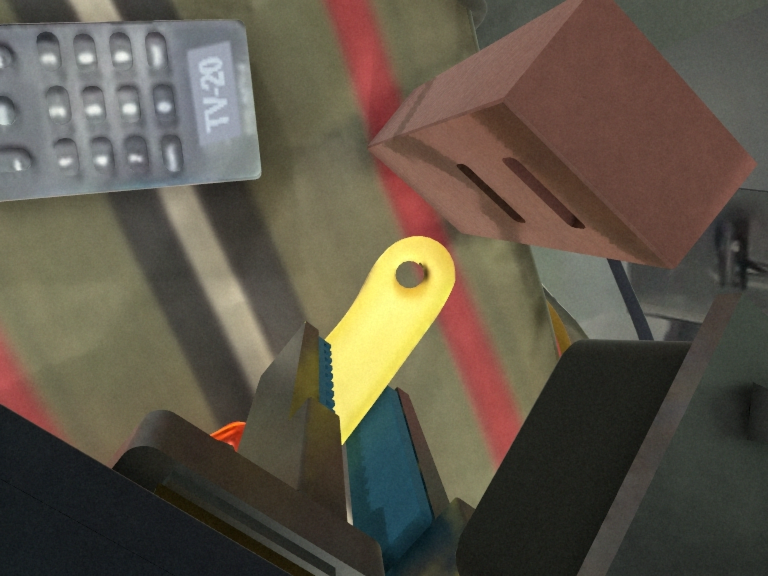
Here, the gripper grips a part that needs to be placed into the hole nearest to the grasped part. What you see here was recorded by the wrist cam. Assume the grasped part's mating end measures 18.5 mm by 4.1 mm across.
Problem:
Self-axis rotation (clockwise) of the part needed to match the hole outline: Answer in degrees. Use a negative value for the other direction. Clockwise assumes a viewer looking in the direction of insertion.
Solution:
+19
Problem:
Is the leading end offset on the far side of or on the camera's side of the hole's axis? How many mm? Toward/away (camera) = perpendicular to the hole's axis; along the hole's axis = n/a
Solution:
camera's side, 1.6 mm
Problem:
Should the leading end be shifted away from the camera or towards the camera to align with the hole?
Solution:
away
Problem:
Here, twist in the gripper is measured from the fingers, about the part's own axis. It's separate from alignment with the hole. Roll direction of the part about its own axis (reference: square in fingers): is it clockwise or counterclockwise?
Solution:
counterclockwise
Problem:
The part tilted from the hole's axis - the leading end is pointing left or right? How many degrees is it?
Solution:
left, 4°
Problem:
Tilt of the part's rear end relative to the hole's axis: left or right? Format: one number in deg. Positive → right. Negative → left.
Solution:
+4
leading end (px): (439, 243)
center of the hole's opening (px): (491, 193)
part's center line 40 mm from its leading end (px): (340, 384)
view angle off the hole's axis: 76°
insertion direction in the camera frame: [0.63, -0.78, 0.03]
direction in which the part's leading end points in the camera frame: [0.57, -0.82, 0.03]
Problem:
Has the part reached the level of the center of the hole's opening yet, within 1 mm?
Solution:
no
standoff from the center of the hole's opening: 17.1 mm
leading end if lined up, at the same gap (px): (445, 249)
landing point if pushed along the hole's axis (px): (484, 186)
